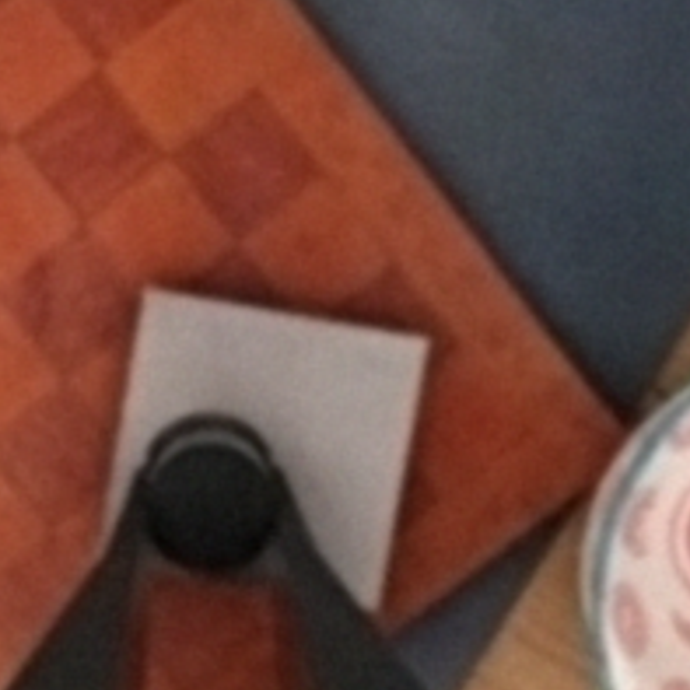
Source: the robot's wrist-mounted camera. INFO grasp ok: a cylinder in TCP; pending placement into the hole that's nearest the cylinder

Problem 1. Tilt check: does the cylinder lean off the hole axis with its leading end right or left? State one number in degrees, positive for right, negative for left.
0
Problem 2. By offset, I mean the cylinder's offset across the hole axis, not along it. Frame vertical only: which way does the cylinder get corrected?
Toward the top
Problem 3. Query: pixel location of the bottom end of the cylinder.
(209, 488)
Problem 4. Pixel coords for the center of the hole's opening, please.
(208, 479)
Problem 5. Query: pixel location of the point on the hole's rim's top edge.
(208, 412)
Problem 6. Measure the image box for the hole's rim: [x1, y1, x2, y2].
[141, 412, 275, 546]
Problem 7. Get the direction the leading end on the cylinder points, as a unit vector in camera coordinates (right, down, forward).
[0.00, -0.04, 1.00]
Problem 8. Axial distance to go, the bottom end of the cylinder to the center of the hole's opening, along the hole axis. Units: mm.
Can't tell exactly from nearly end-on: about 0 to 11 mm. A look from the side would help.
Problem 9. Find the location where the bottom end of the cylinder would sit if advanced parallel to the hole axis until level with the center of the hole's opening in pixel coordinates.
(209, 487)
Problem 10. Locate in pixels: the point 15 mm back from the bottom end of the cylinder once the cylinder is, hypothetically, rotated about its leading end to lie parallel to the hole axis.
(210, 502)
